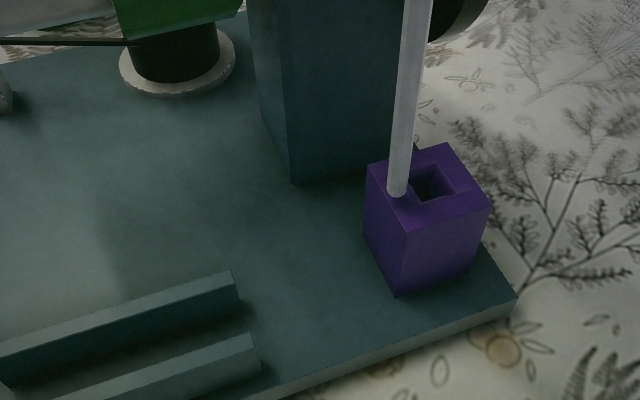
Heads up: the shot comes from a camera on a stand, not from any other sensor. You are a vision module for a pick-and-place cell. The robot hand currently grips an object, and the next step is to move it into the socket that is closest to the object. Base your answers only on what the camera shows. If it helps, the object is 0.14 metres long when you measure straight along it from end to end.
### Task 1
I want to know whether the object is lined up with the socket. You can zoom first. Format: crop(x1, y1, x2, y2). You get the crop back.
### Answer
crop(310, 80, 500, 270)
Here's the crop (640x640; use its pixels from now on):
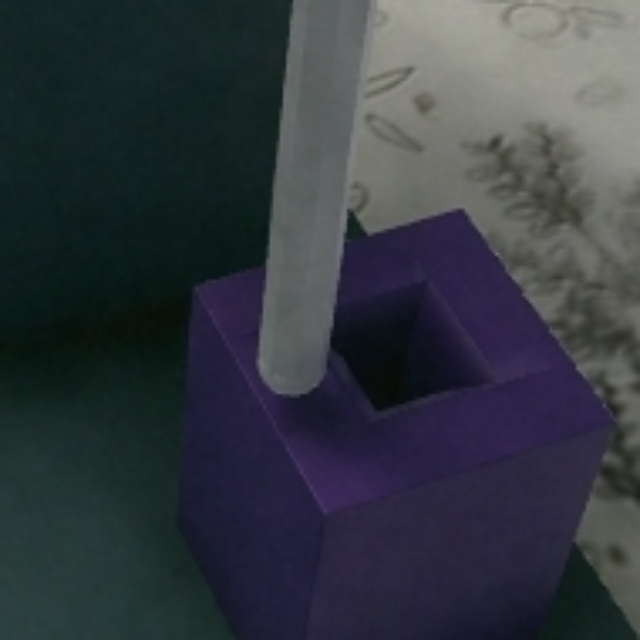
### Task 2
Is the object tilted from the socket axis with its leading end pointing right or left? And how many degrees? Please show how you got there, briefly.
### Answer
Leading end at (289, 383)
30 mm back along its center line: (323, 98)
If it were straight, that would be at (328, 100)
The difference has a component of 5.1 px left
At about 14.93 px/mm, that's 5.1 / 14.93 = 0.3 mm
Its upper end leans asin(0.3 / 30) = 1° that way, so its leading end points right
Answer: 1° right
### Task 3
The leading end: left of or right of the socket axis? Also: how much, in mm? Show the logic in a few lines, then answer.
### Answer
Leading end at (289, 383), socket at (398, 350)
Gap along the axis ≈ 2.7 mm
Pushed straight in, it lands at (286, 405)
Its miss has a component of 100.8 px left
Scale that way ≈ 12.38 px/mm
Offset = 100.8 / 12.38 = 8.1 mm
Answer: 8.1 mm left
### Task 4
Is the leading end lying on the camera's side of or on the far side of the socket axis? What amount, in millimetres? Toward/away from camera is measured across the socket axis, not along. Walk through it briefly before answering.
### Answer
Leading end at (289, 383), socket at (398, 350)
Gap along the axis ≈ 2.7 mm
Pushed straight in, it lands at (286, 405)
Its miss has a component of 71.8 px towards the camera
Scale that way ≈ 9.33 px/mm
Offset = 71.8 / 9.33 = 7.7 mm
Answer: 7.7 mm to the camera's side
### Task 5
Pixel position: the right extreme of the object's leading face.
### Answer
(319, 388)
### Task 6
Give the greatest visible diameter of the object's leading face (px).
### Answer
61
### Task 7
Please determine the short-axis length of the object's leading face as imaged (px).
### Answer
46
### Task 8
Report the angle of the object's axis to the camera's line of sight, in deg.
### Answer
40
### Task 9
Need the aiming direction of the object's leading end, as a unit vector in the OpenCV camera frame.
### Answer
[0.03, 0.63, 0.77]
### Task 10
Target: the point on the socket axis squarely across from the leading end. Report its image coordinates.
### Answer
(402, 328)
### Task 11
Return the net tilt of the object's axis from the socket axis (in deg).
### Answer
1
